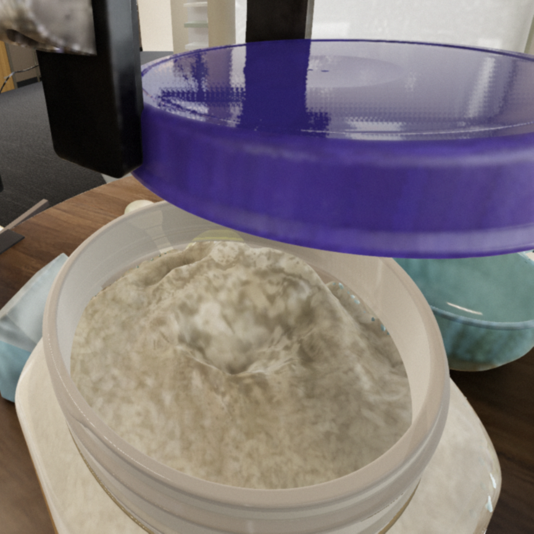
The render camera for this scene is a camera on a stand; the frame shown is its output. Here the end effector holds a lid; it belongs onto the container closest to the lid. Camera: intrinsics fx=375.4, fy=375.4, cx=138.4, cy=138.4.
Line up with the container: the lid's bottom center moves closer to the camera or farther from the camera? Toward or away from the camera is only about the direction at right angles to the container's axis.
closer

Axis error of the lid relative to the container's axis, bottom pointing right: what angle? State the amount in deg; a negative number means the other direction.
-1

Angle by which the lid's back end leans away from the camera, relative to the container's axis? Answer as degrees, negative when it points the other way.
0

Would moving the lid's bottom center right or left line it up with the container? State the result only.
left

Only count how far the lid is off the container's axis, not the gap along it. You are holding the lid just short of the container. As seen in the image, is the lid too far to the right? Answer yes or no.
Yes

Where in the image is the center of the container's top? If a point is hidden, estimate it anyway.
(223, 279)

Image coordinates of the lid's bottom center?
(311, 129)

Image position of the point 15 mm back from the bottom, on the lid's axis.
(317, 68)

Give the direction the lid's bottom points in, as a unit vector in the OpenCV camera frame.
[0.08, 0.92, 0.37]

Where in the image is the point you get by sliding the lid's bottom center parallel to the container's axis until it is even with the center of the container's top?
(303, 238)

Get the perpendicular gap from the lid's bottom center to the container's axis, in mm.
28.3 mm
